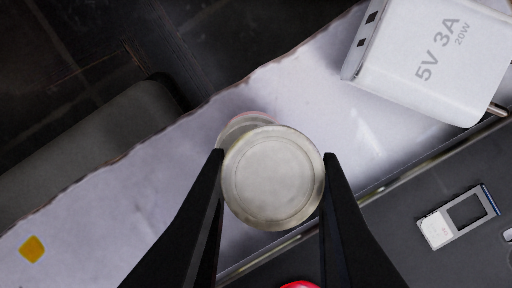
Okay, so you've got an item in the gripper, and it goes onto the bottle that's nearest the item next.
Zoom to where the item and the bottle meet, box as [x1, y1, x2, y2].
[120, 40, 350, 270]
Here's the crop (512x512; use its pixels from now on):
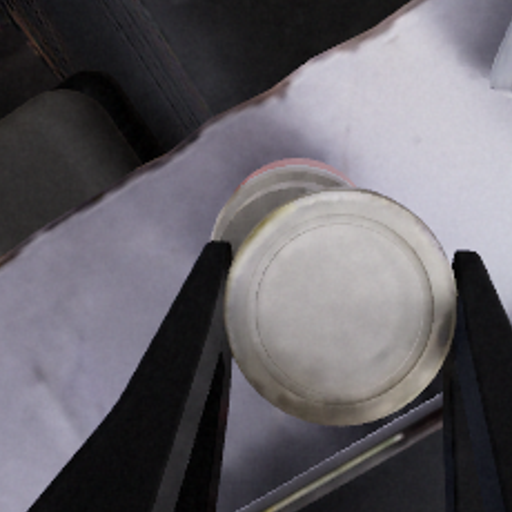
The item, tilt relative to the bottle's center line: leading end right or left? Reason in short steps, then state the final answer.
Leading end at (340, 297)
10 mm back along its center line: (338, 309)
If it were straight, that would be at (342, 315)
The difference has a component of 3.6 px left
At about 7.44 px/mm, that's 3.6 / 7.44 = 0.5 mm
Its tail end leans asin(0.5 / 10) = 3° that way, so its leading end points right
=> Right
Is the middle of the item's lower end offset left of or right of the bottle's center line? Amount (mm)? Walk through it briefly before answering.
Leading end at (340, 297), bottle at (295, 269)
Gap along the axis ≈ 3.9 mm
Pushed straight on, it lands at (339, 290)
Its miss has a component of 44.0 px right
Scale that way ≈ 6.71 px/mm
Offset = 44.0 / 6.71 = 6.6 mm
=> Right, 6.6 mm
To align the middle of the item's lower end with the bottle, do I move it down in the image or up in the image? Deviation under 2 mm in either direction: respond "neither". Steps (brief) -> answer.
Leading end at (340, 297), bottle at (295, 269)
Gap along the axis ≈ 3.9 mm
Pushed straight on, it lands at (339, 290)
Its miss has a component of 21.0 px down in the image
Scale that way ≈ 6.54 px/mm
Offset = 21.0 / 6.54 = 3.2 mm
=> Up
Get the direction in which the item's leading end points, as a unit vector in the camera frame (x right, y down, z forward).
[0.06, -0.10, 0.99]
